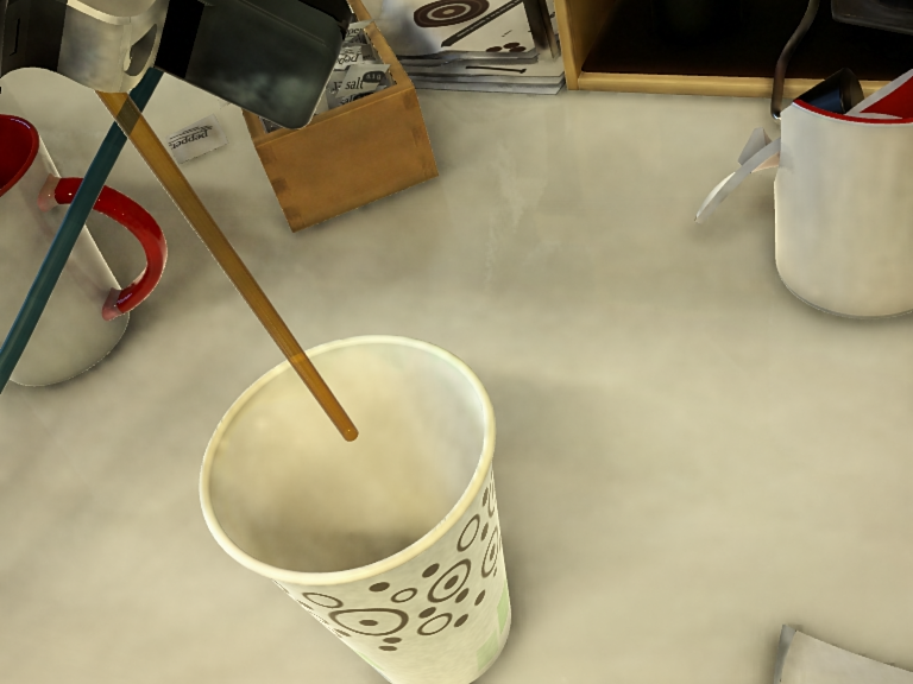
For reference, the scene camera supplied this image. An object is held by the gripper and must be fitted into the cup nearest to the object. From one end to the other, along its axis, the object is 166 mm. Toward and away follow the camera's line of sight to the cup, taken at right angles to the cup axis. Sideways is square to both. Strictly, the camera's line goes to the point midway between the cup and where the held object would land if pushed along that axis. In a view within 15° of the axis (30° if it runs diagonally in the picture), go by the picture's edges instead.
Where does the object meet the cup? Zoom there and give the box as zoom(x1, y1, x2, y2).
zoom(30, 114, 600, 684)
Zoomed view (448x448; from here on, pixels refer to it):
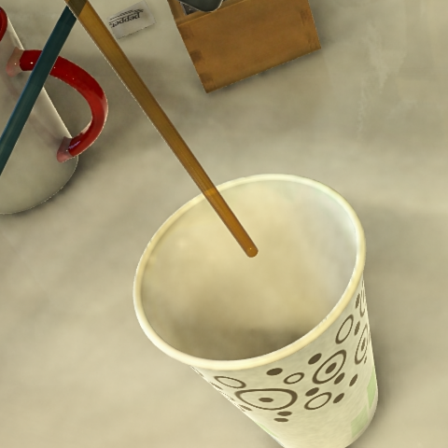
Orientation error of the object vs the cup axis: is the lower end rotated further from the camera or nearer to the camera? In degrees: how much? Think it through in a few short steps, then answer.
Lower end at [252, 252]
50 mm back along its center line: [198, 175]
If it were straight, that would be at [207, 160]
The difference has a component of 8.5 px nearer to the camera
At about 2.11 px/mm, that's 8.5 / 2.11 = 4.0 mm
Its tail end leans asin(4.0 / 50) = 5° that way, so its lower end points further from the camera
Answer: further, 5°
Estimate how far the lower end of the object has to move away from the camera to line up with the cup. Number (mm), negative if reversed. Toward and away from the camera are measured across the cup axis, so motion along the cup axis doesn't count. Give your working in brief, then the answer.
Lower end at [252, 252], cup at [247, 259]
Gap along the axis ≈ 5.7 mm
Pushed straight in, it lands at [257, 261]
Its miss has a component of 6.5 px nearer to the camera
Scale that way ≈ 2.04 px/mm
Offset = 6.5 / 2.04 = 3.2 mm
Answer: 3.2
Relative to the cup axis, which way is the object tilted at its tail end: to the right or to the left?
left
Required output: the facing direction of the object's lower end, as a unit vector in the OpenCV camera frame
[0.26, 0.57, 0.78]
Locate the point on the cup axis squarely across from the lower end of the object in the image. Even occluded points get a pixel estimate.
[242, 250]
